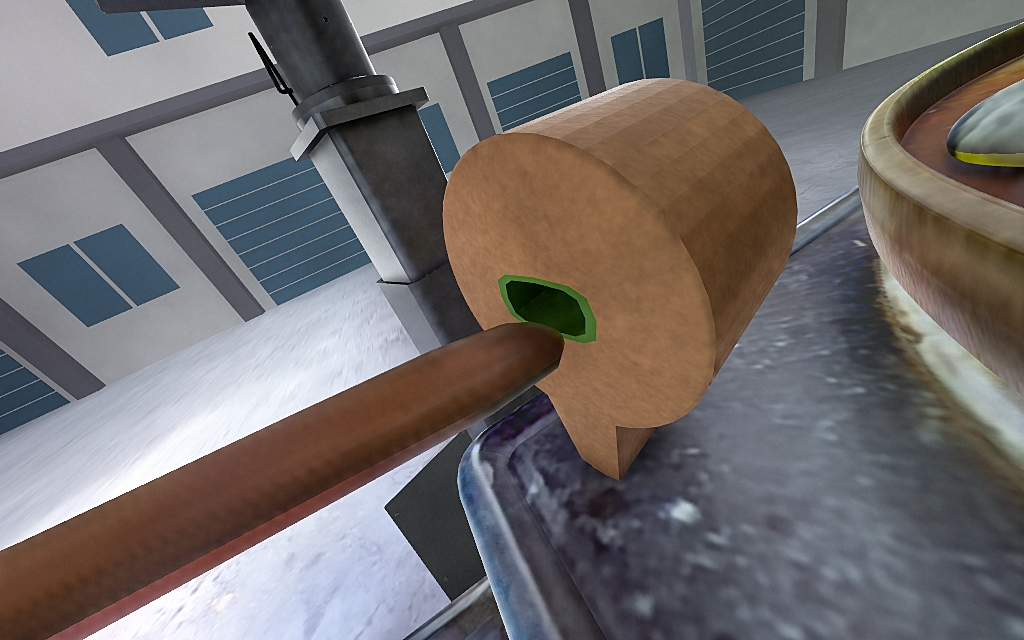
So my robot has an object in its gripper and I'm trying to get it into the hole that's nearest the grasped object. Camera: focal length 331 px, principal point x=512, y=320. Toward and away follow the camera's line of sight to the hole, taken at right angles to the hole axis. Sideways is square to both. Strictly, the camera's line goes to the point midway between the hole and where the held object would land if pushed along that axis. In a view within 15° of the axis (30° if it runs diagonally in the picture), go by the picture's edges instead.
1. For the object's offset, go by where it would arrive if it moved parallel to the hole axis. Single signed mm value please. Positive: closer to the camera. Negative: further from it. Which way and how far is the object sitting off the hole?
9.3
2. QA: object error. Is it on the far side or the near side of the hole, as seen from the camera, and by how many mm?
Near side, 9.3 mm
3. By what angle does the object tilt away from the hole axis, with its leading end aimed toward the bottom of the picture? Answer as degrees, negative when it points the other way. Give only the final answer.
11.8
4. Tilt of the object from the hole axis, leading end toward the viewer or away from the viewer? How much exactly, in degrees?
8.2° away
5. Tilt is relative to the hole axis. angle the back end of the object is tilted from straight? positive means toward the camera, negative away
+8.2°
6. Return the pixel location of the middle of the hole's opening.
x=542, y=307
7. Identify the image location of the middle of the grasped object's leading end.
x=547, y=334
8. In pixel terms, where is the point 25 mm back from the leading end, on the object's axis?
x=443, y=386
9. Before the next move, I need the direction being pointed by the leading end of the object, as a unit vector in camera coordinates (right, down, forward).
[0.76, -0.33, 0.57]
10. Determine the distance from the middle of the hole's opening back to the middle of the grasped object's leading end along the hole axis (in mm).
9.5
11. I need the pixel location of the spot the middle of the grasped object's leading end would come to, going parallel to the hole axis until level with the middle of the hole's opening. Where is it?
x=575, y=309
